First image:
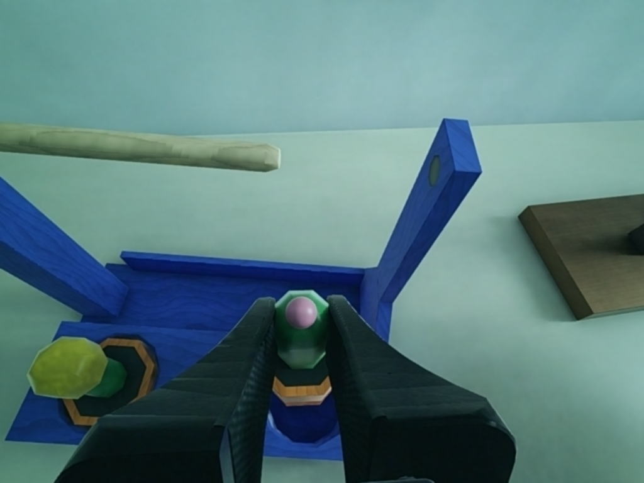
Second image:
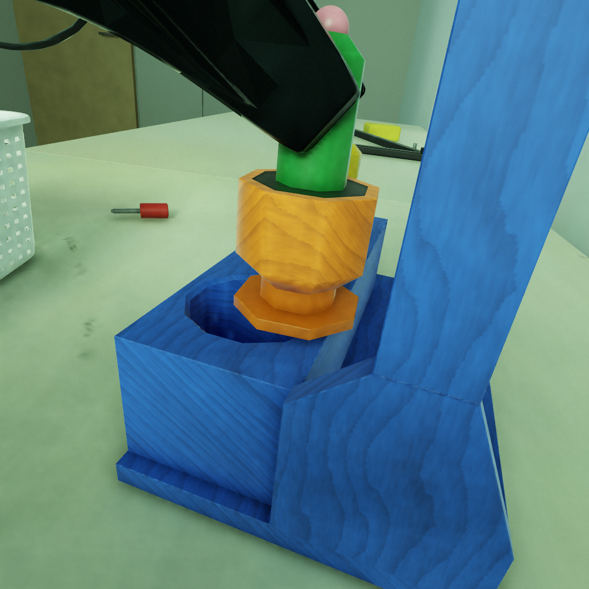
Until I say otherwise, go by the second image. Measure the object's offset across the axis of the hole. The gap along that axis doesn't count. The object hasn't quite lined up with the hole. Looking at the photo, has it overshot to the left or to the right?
It has overshot to the right.

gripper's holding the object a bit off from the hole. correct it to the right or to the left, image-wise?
to the left

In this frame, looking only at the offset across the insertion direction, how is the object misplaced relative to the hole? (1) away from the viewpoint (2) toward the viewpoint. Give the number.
2

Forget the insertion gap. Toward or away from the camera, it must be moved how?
Away from the camera
